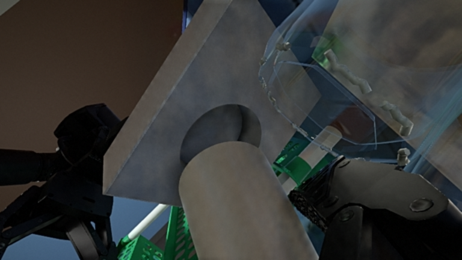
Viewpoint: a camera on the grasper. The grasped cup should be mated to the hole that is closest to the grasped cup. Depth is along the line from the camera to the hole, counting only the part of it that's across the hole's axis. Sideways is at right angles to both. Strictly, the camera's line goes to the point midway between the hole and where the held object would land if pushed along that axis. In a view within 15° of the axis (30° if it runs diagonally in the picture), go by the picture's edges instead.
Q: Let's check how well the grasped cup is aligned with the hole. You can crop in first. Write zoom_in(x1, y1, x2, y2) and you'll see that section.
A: zoom_in(120, 0, 380, 260)
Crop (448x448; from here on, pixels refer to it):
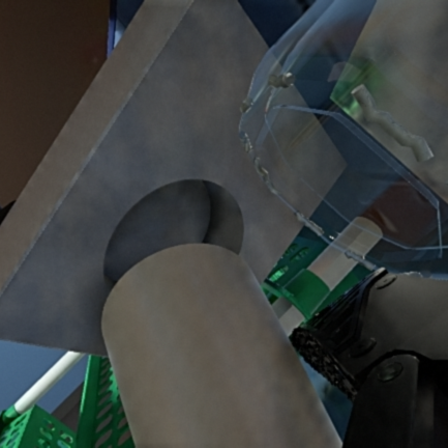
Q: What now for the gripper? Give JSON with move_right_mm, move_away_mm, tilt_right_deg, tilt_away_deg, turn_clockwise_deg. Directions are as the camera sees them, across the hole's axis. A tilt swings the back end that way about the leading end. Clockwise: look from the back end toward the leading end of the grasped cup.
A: {"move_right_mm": 17.0, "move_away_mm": -11.0, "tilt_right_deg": 10, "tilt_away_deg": 8, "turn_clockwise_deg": 0}
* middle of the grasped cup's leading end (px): [184, 313]
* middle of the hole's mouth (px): [181, 254]
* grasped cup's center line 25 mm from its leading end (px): [201, 355]
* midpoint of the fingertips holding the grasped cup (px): [230, 383]
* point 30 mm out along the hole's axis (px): [214, 289]
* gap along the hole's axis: 19.3 mm
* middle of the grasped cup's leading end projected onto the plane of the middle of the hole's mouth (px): [165, 289]
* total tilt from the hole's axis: 13 degrees
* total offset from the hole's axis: 20.3 mm
